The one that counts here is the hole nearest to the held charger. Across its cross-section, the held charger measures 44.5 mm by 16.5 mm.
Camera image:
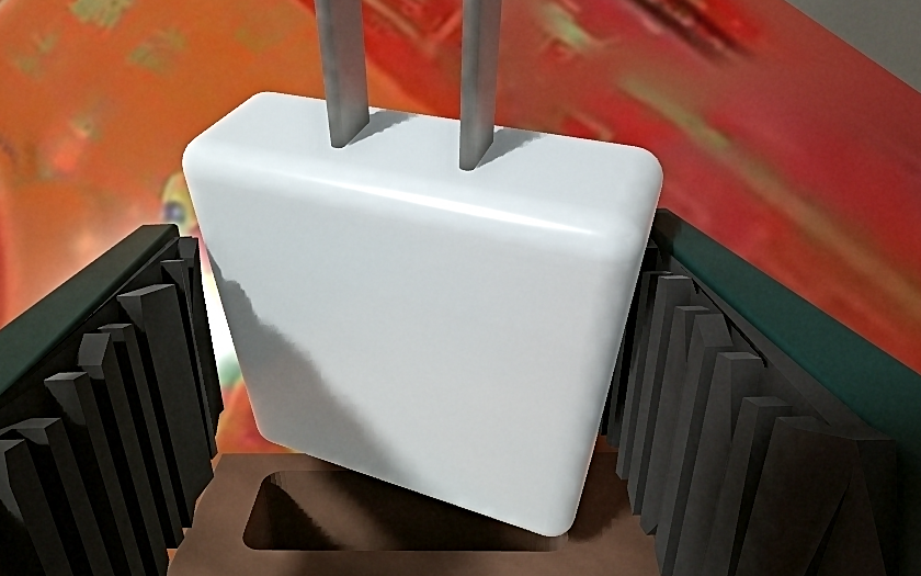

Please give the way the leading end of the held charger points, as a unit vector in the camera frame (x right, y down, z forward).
[0.04, 0.73, 0.68]

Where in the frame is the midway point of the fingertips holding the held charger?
(405,317)

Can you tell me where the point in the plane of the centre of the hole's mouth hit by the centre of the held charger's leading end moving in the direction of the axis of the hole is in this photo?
(421,508)

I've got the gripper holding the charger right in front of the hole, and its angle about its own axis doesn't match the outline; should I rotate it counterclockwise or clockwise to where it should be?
Rotate it 22° counterclockwise.

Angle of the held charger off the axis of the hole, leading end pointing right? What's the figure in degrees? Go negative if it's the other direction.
0

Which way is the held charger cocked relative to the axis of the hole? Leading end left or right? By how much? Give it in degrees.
0 degrees

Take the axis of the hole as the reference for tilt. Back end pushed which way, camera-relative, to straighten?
Away from the camera.

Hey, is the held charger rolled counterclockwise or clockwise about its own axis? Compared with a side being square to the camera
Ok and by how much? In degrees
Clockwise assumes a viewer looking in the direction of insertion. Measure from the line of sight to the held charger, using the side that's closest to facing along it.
Clockwise, 23 degrees

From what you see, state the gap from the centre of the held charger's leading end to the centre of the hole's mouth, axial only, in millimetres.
10.7 mm

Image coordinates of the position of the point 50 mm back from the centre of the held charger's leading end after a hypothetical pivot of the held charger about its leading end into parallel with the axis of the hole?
(409,59)

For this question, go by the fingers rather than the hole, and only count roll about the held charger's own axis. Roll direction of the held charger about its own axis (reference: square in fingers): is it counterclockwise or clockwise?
Clockwise

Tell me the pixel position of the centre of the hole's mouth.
(404,507)

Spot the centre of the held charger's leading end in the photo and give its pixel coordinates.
(420,448)

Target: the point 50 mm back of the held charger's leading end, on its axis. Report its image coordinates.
(410,96)
